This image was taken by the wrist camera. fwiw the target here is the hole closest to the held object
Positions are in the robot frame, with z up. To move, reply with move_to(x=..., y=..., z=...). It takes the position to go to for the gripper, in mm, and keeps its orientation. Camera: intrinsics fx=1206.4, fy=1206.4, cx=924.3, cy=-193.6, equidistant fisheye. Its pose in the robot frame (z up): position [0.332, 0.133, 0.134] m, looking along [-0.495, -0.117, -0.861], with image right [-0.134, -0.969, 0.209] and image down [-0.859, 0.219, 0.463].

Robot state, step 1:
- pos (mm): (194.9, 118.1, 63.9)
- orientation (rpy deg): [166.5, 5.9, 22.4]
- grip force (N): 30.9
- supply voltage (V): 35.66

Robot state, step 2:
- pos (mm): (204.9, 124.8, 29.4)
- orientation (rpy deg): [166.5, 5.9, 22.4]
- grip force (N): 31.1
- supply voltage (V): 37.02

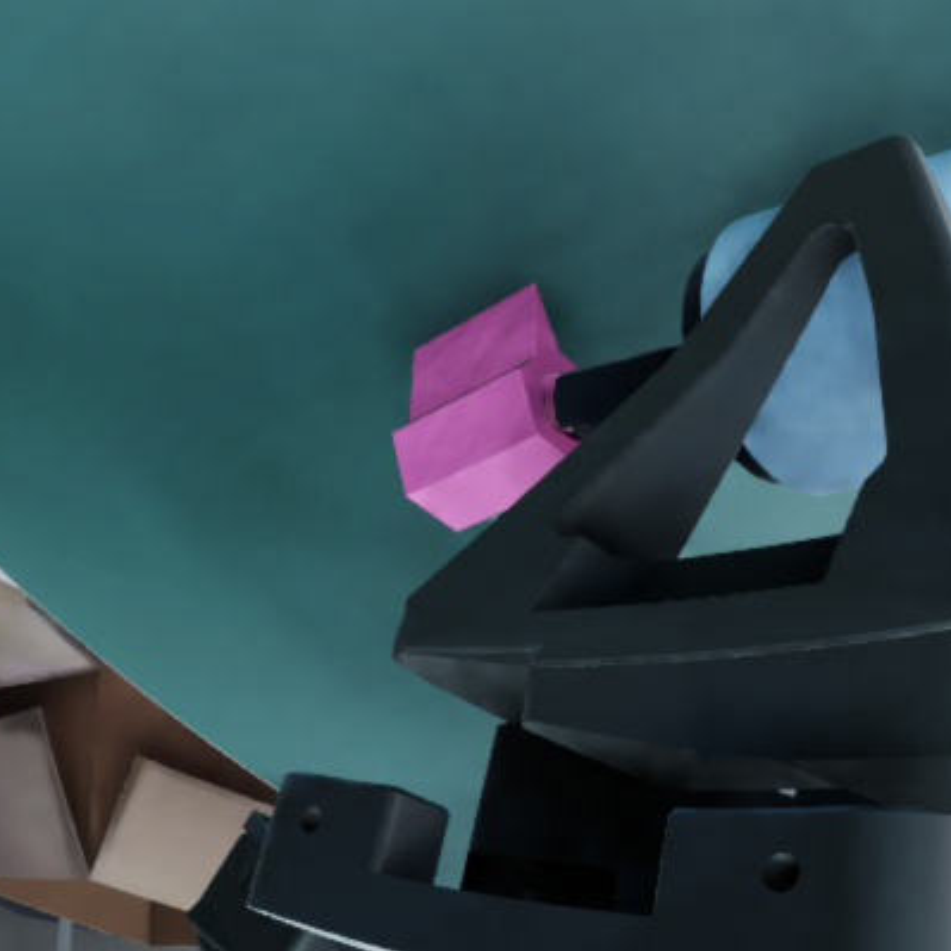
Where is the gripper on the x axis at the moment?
204.9 mm
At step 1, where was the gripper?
(194.9, 118.1, 63.9)
